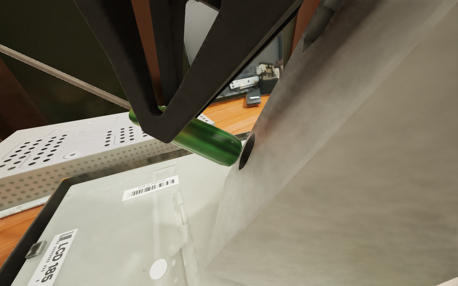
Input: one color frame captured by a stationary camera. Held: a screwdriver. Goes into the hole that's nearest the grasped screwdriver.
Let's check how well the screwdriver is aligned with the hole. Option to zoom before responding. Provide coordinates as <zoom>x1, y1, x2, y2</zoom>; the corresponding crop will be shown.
<zoom>160, 100, 260, 200</zoom>
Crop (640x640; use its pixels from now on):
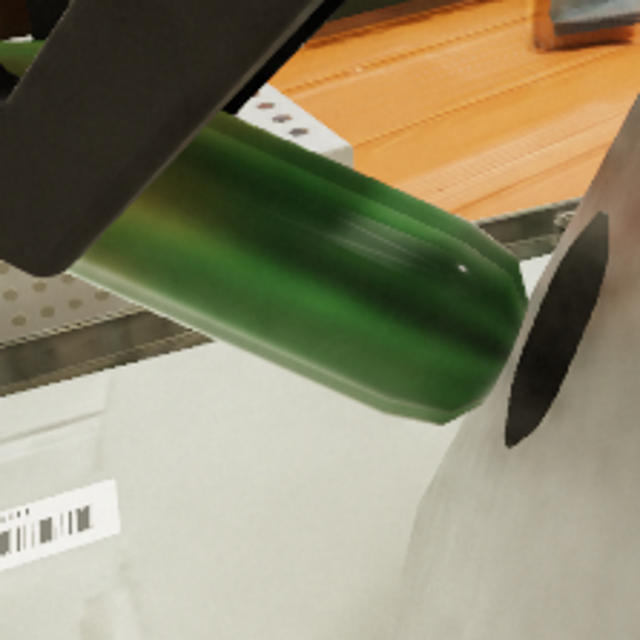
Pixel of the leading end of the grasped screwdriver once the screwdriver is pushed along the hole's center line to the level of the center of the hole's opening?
(535, 364)
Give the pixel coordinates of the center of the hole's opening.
(554, 328)
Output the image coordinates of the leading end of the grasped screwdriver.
(511, 355)
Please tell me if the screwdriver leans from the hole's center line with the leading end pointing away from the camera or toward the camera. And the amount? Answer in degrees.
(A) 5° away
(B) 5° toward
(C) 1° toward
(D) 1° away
B
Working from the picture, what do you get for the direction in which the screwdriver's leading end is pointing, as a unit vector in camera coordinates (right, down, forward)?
[0.91, 0.41, -0.01]
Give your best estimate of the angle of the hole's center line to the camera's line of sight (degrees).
78
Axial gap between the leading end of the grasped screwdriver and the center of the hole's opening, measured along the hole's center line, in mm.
2.3 mm
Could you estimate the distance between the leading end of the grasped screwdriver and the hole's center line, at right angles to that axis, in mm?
4.0
